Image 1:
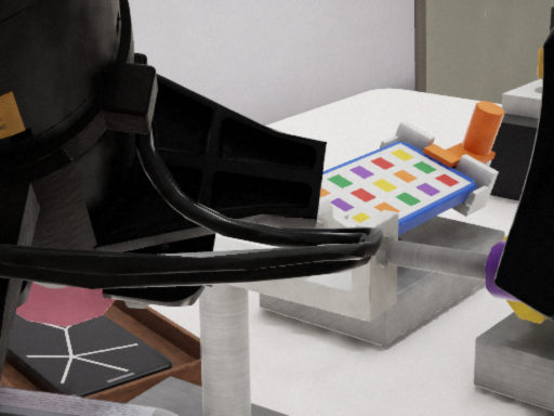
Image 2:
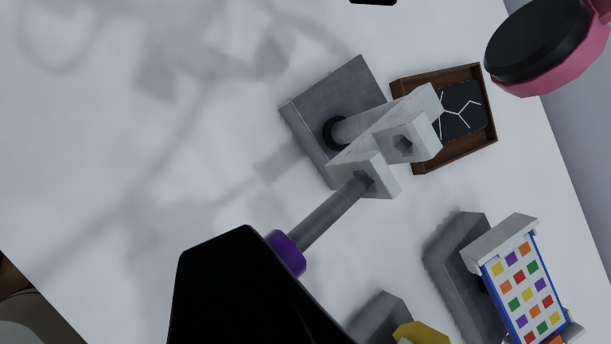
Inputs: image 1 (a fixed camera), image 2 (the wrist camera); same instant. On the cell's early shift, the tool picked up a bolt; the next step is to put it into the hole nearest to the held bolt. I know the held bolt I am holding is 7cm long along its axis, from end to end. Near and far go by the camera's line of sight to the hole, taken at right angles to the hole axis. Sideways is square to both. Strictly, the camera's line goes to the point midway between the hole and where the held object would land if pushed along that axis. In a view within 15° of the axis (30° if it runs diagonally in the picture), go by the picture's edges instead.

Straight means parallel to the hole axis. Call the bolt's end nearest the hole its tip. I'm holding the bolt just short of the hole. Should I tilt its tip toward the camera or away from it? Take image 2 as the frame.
Toward the camera.
